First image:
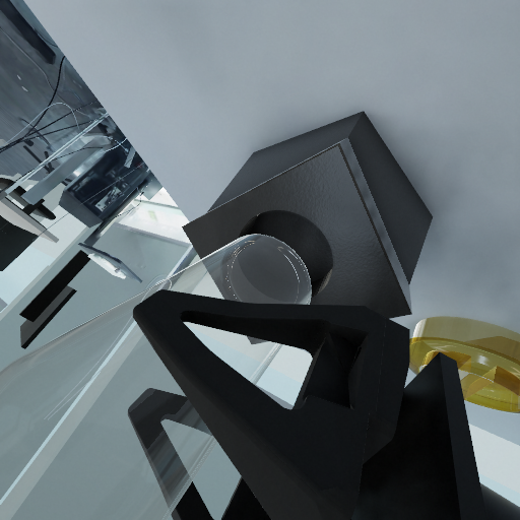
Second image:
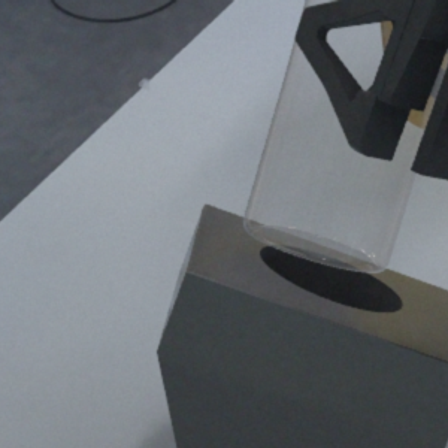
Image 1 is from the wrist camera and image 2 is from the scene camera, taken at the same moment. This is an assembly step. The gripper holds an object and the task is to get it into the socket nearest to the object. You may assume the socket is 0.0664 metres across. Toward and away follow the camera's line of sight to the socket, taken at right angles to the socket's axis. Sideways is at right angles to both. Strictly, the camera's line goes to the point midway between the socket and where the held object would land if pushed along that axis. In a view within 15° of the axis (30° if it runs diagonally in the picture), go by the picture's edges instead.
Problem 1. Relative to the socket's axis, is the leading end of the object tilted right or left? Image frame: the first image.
Right
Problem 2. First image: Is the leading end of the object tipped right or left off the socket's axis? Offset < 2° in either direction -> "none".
Right
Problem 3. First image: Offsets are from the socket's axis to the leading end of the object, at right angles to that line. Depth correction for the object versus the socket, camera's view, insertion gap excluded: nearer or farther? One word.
nearer
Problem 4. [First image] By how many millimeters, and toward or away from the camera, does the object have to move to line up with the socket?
14.0 mm toward the camera.
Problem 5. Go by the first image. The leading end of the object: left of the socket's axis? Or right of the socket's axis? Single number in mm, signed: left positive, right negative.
0.5
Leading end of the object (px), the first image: [265, 280]
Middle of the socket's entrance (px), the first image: [282, 259]
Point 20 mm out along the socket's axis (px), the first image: [271, 273]
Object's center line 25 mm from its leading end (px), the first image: [245, 298]
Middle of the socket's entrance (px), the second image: [331, 277]
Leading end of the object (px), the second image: [314, 249]
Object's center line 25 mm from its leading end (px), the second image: [330, 193]
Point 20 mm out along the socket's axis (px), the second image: [348, 236]
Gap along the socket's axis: 11.3 mm
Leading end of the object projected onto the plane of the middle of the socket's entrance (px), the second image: [305, 272]
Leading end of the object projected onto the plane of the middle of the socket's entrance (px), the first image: [271, 272]
